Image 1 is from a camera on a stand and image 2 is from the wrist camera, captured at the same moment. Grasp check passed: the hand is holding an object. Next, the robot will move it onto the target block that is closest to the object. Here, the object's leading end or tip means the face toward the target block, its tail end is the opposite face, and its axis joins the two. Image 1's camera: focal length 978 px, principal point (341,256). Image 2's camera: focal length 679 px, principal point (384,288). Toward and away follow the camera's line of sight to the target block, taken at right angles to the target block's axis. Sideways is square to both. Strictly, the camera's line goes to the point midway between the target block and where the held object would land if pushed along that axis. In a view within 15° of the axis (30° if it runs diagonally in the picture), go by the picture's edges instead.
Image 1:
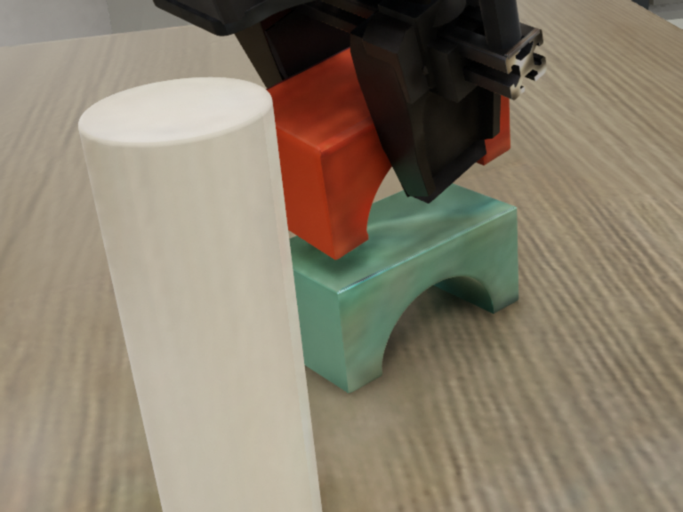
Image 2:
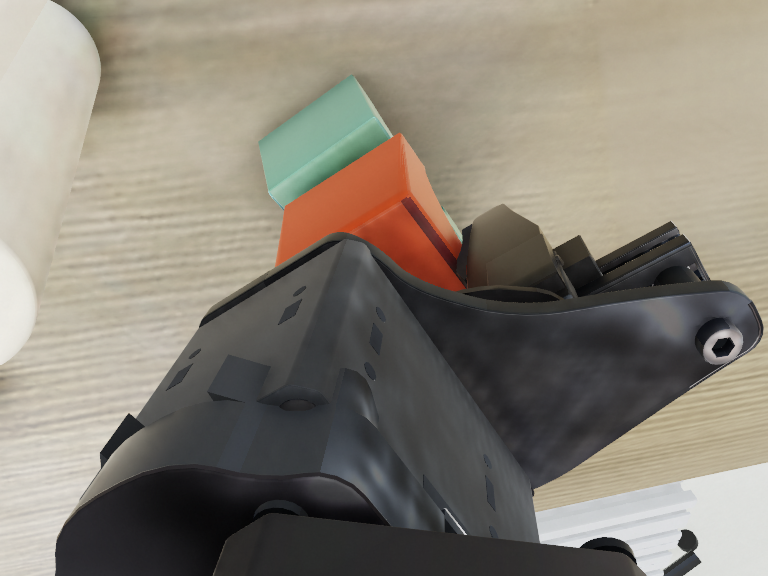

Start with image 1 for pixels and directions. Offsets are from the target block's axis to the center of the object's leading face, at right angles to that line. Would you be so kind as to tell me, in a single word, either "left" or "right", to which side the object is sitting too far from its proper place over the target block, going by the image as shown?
left

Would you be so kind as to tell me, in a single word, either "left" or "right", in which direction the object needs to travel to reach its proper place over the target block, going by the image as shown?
right

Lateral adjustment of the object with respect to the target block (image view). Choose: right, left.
Right

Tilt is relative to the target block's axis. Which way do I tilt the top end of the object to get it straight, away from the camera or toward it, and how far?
Away from the camera, 10.9 degrees

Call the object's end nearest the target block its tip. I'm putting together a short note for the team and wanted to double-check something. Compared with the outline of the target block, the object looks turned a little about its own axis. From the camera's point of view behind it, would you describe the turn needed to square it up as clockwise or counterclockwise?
Clockwise

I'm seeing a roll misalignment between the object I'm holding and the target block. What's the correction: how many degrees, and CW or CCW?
1.7° CW

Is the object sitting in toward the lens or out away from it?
out

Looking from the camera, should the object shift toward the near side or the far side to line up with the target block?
Near side
